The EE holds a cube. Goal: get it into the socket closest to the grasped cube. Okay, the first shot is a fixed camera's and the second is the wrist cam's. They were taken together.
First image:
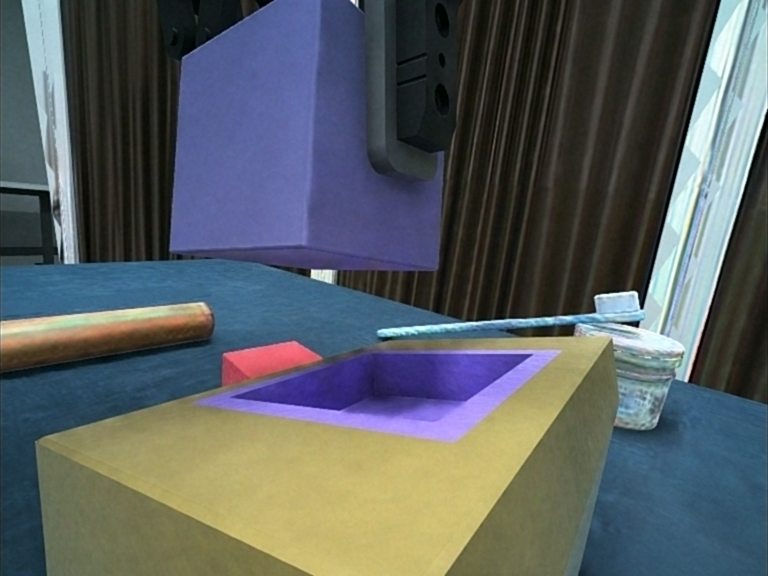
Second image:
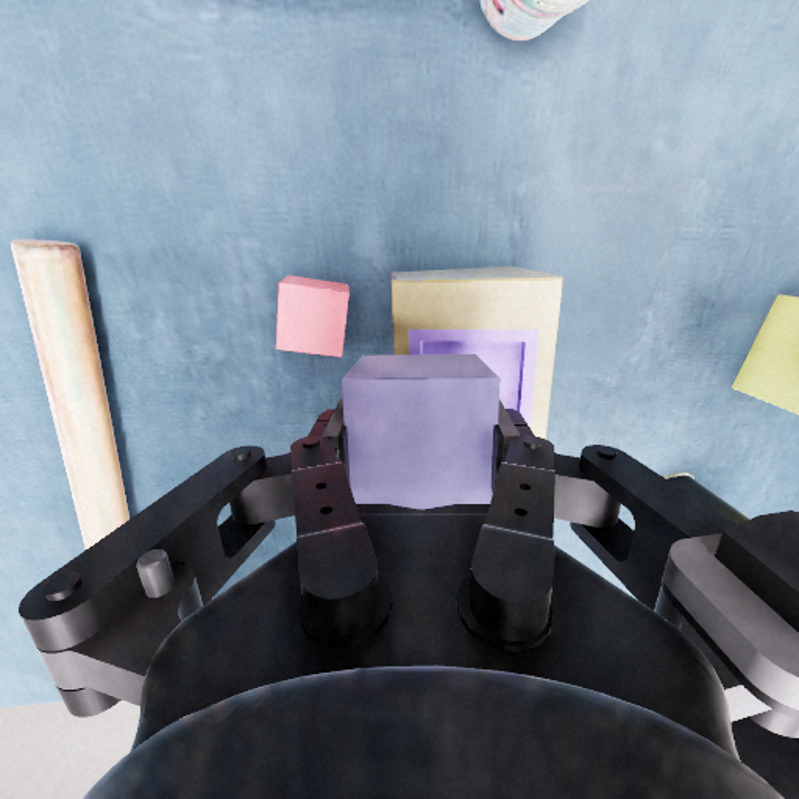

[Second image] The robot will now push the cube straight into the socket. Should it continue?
Not yet. Swing the cube's rear end 7° to the left and 7° away from the viewer, pivoting on its leading end. Shift the cube 22 mm to the right and 3 mm toward the viewer. Then guide it straight in.
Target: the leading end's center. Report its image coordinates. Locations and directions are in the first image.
(310, 262)
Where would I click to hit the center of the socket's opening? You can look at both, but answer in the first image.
(390, 374)
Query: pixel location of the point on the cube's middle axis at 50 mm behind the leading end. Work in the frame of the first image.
(321, 76)
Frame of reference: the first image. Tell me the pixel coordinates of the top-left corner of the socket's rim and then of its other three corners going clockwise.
(228, 397), (371, 353), (534, 354), (435, 422)
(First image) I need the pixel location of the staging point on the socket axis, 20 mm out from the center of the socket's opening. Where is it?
(381, 288)
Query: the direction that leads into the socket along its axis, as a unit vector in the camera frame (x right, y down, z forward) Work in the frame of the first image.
[0.11, 0.99, -0.02]
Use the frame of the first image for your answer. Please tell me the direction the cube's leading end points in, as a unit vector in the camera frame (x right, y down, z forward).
[-0.06, 1.00, -0.02]
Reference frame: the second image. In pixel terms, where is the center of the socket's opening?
(469, 390)
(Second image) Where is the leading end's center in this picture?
(419, 409)
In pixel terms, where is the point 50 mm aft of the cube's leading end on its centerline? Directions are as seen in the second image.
(420, 452)
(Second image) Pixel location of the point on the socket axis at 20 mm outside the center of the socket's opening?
(469, 404)
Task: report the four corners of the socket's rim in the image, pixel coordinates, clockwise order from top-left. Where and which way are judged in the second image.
(419, 340), (525, 341), (517, 437), (420, 433)
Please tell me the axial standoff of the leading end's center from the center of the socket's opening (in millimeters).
29 mm
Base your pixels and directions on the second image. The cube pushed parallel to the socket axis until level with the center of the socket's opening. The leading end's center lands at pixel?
(426, 388)
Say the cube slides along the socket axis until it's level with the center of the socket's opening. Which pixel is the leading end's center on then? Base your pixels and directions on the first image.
(322, 371)
